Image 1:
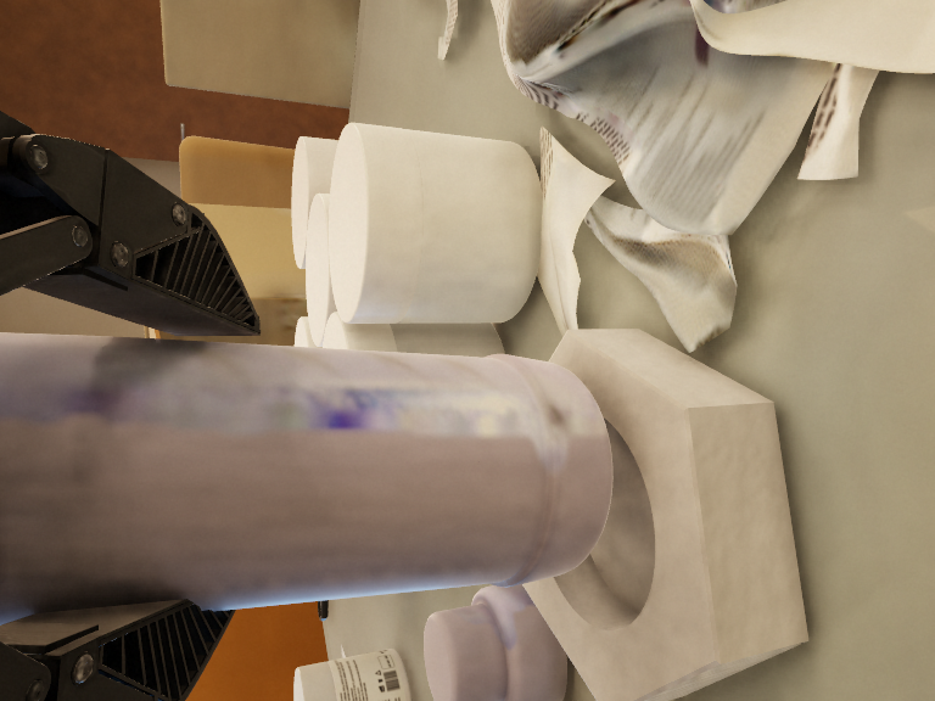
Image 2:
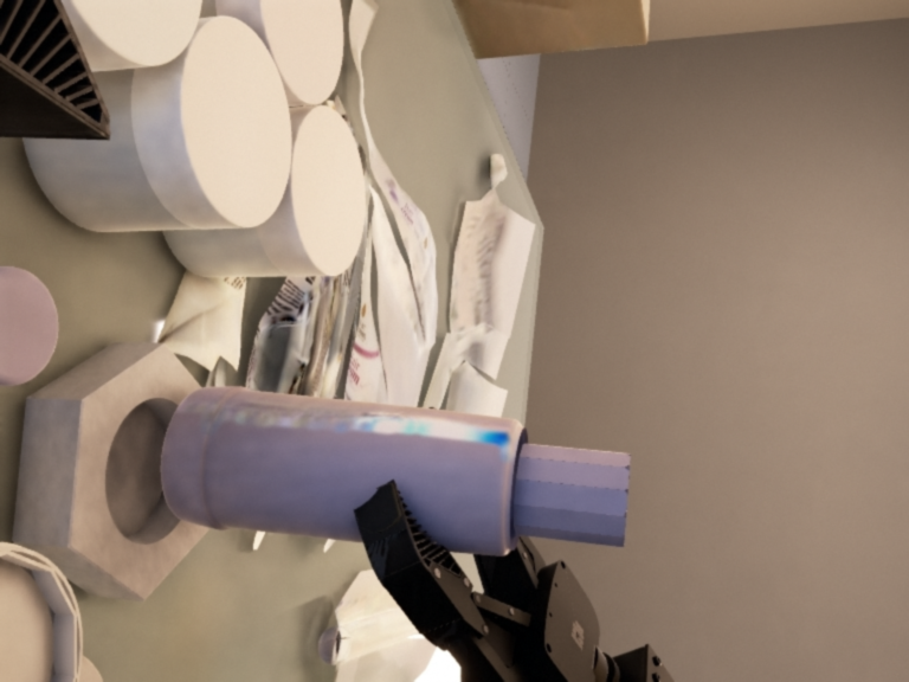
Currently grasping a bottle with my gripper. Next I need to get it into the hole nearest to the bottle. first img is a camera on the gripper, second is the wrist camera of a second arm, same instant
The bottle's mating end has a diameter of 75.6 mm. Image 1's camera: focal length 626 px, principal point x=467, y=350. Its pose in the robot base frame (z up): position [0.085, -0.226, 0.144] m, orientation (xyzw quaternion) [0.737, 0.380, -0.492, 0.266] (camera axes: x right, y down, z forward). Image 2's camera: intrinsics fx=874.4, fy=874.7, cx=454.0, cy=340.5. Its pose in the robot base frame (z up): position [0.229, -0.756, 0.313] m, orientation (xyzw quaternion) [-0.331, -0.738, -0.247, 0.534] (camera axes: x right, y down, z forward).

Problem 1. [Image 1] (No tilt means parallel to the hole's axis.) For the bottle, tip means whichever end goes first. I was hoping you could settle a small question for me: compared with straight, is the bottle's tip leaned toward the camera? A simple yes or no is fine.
No
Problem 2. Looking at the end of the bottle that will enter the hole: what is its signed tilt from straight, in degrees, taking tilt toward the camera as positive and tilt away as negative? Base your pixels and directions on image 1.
-5.9°
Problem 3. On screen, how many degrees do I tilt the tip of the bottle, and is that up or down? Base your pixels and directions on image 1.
3.5°, up
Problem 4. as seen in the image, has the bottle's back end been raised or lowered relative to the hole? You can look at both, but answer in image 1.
it's been raised.
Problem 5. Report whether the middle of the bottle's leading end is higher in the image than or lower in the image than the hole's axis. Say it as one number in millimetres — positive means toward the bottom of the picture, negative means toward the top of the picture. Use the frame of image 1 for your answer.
-18.4
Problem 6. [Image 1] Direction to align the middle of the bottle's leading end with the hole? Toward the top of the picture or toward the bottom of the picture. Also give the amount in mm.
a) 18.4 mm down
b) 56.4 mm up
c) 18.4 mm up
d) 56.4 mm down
a
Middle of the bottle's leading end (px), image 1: x=552, y=465
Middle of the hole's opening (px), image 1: x=585, y=515
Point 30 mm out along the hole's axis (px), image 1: x=509, y=525
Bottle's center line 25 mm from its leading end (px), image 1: x=491, y=466
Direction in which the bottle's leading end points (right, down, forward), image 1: [0.89, 0.07, 0.45]
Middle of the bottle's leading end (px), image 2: x=192, y=453
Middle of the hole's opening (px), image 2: x=155, y=470
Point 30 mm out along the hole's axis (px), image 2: x=204, y=473
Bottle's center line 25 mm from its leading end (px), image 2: x=235, y=457
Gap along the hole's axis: 11.1 mm
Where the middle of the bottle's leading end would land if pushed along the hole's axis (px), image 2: x=174, y=452
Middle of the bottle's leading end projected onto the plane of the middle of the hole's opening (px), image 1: x=579, y=462
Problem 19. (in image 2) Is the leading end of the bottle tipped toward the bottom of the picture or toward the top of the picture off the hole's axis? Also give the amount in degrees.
2.4° up
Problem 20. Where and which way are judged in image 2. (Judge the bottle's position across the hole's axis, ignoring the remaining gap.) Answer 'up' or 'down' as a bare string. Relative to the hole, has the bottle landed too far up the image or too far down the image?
up
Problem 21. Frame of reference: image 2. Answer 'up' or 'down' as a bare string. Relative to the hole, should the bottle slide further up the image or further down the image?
down
